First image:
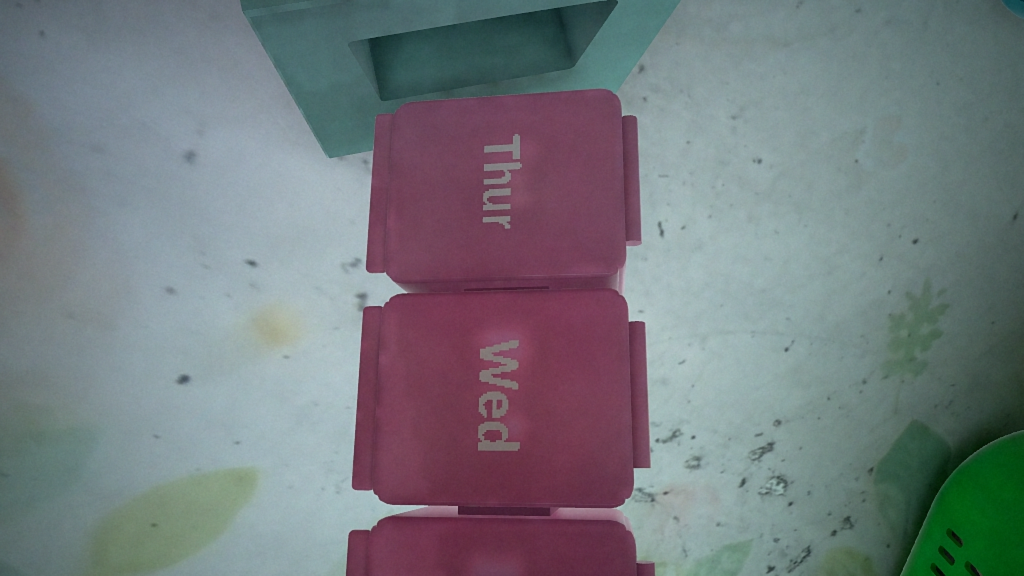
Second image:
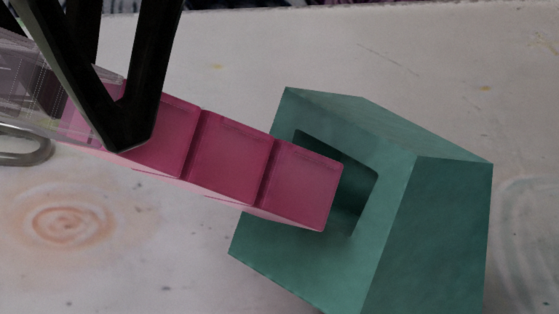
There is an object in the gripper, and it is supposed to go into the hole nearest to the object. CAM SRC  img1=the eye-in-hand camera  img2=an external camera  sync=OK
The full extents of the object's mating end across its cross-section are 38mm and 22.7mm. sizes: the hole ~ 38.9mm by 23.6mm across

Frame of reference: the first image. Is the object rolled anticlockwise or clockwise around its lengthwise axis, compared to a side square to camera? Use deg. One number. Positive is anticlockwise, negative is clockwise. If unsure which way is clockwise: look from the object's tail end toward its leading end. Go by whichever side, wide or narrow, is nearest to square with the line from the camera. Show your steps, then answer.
Across its leading end, its midline runs from (415, 135) to (617, 122)
Square to the camera, that would run from (412, 128) to (616, 129)
So it's rolled about 8° anticlockwise
Answer: 8

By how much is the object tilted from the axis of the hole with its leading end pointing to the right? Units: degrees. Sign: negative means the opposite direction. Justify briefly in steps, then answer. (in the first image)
Leading end at (514, 129)
50 mm back along its center line: (513, 453)
If it were straight, that would be at (585, 440)
The difference has a component of 70.8 px to the left
At about 6.78 px/mm, that's 70.8 / 6.78 = 10.4 mm
Its tail end leans asin(10.4 / 50) = 12° that way, so its leading end points to the right
Answer: 12

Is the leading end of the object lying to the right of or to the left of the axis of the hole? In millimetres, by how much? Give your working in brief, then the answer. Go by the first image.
Leading end at (514, 129), hole at (482, 55)
Gap along the axis ≈ 11.6 mm
Pushed straight in, it lands at (498, 59)
Its miss has a component of 15.4 px to the right
Scale that way ≈ 6.35 px/mm
Offset = 15.4 / 6.35 = 2.4 mm
Answer: Right, 2.4 mm

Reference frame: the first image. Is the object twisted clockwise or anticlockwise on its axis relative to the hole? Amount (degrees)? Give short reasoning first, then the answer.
Across its leading end, its midline runs from (415, 135) to (617, 122)
Matched to the hole, that would run from (411, 124) to (614, 134)
So it's rolled about 14° anticlockwise
Answer: Anticlockwise, 14°

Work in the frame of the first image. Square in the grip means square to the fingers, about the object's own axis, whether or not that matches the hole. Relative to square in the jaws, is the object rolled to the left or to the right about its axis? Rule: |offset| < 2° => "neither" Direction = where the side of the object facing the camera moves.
Left

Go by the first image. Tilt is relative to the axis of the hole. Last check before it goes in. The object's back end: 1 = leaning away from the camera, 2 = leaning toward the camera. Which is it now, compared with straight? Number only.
2

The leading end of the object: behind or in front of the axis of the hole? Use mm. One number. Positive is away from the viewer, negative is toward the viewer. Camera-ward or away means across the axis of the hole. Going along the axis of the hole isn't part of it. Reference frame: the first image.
3.2

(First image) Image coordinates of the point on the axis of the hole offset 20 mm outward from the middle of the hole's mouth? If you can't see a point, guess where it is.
(510, 179)

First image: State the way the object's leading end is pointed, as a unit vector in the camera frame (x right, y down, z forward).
[0.01, -0.97, 0.25]

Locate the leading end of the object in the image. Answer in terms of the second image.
(305, 192)

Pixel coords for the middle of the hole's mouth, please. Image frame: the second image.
(325, 183)

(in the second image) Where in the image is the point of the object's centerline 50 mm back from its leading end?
(184, 145)

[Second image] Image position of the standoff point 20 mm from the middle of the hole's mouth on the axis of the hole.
(284, 179)

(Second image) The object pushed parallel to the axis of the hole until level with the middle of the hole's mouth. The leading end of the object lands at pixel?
(328, 194)

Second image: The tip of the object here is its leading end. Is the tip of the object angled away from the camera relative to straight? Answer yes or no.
no

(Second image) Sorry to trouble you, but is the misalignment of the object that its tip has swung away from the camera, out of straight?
No

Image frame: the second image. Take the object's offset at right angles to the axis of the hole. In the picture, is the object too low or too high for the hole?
It's too low in the picture.

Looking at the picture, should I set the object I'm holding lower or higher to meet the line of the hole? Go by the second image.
higher
